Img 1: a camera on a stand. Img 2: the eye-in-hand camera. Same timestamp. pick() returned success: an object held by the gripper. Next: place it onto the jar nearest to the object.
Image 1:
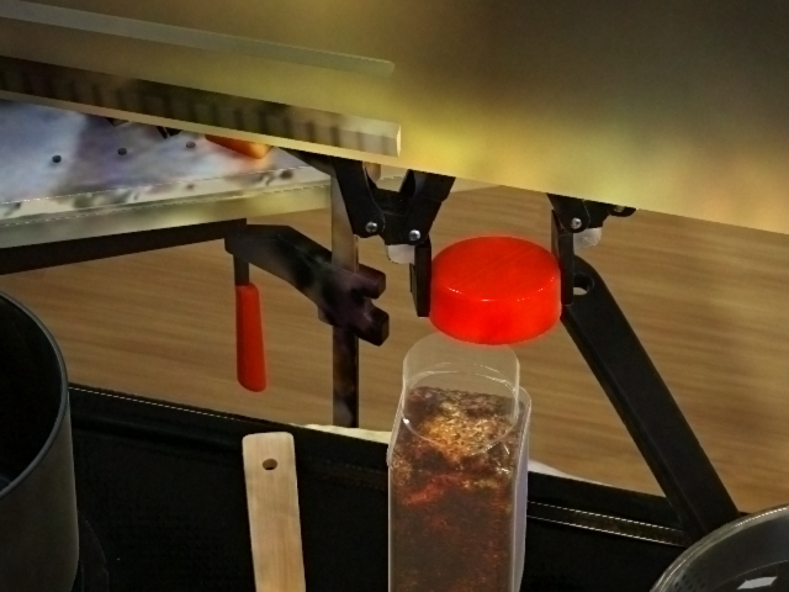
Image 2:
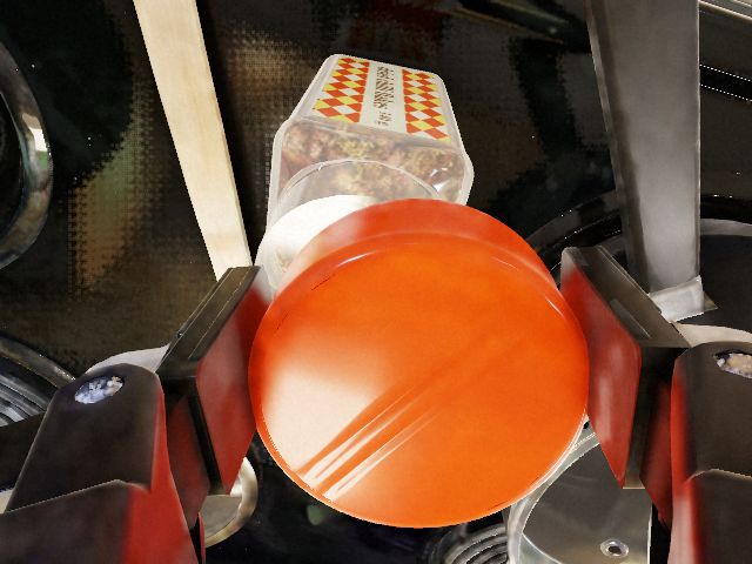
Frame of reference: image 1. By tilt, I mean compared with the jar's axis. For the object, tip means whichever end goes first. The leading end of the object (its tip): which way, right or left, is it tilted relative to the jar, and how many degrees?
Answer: Right, 2°
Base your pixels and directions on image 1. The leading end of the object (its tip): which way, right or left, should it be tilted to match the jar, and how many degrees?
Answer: Left, 2°
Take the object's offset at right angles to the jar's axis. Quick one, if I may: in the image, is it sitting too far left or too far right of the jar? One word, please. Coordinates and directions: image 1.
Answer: right
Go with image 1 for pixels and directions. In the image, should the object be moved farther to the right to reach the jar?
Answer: No
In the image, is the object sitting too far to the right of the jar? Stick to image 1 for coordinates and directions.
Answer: Yes
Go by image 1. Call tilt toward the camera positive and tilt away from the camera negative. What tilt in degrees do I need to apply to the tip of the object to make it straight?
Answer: -11°
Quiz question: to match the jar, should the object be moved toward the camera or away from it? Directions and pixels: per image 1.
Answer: Toward it
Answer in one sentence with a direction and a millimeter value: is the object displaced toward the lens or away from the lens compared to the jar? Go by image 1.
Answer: It is displaced 7.5 mm away from the lens.
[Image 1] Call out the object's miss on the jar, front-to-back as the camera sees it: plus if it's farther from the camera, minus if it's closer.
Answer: +7.5 mm
